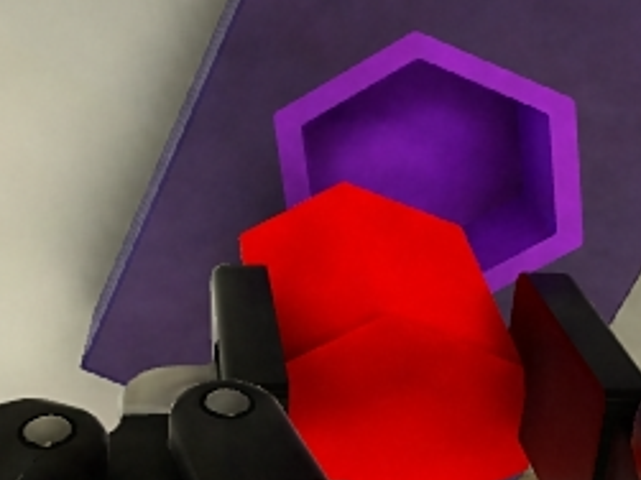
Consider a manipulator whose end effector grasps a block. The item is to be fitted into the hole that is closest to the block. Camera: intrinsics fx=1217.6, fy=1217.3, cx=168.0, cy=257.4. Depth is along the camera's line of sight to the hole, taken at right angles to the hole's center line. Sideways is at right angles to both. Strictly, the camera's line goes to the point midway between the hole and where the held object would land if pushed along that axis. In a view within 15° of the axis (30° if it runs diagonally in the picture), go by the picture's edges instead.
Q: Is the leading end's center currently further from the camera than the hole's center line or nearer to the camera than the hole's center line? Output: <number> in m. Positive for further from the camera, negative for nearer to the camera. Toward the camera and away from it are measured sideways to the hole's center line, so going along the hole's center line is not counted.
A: 0.0064

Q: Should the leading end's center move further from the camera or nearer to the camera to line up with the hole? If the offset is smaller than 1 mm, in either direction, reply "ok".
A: nearer

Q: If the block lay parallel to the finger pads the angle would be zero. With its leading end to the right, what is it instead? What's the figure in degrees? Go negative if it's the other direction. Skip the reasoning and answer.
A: -1

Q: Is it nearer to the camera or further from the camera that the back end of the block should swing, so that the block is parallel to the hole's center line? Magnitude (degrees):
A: 10 degrees nearer

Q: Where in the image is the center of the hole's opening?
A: (430, 180)

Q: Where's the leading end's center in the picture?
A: (356, 275)

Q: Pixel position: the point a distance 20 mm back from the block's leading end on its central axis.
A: (374, 343)

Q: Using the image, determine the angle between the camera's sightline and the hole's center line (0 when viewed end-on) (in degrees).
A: 19

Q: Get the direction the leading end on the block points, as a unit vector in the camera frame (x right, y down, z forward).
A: [-0.01, -0.50, 0.87]

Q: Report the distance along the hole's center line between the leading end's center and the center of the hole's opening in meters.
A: 0.0104 m

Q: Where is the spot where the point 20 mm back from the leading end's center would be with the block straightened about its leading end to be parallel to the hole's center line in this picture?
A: (371, 323)

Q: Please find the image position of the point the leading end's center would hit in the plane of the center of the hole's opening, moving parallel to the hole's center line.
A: (349, 254)
